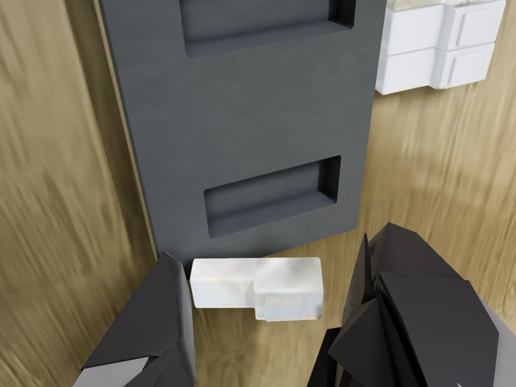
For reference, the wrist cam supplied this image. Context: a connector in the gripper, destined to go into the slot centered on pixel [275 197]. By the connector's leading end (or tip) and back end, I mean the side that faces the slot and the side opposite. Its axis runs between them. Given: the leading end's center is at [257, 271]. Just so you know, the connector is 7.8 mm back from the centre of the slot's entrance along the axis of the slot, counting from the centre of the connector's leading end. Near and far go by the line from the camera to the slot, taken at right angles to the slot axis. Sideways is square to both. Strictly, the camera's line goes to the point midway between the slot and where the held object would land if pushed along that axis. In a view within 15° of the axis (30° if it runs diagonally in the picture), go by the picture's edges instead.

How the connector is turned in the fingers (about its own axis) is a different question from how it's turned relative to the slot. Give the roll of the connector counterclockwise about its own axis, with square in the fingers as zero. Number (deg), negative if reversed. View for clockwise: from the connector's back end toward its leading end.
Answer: 1
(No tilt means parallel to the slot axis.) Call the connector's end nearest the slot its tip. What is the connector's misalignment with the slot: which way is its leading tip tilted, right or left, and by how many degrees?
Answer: Right, 21 degrees
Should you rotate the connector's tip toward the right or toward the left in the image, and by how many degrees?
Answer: Toward the left, 21°
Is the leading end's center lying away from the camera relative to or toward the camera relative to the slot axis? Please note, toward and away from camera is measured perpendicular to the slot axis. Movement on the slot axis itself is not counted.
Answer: Away
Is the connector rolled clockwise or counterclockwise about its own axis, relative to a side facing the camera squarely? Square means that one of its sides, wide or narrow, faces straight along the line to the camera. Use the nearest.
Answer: Counterclockwise
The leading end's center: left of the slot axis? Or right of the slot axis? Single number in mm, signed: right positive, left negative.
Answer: -11.2
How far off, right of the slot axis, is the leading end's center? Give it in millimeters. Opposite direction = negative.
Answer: -11.2
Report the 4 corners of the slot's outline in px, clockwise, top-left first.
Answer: [203, 189], [341, 154], [336, 203], [209, 239]
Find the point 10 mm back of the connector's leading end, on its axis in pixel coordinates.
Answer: [255, 310]
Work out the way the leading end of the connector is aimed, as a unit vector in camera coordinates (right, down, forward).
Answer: [0.03, -0.62, 0.79]
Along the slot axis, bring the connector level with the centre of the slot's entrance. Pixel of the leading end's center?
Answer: [244, 247]
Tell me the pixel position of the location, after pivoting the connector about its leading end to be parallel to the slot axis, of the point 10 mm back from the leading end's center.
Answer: [276, 307]
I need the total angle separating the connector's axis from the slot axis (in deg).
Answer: 23°
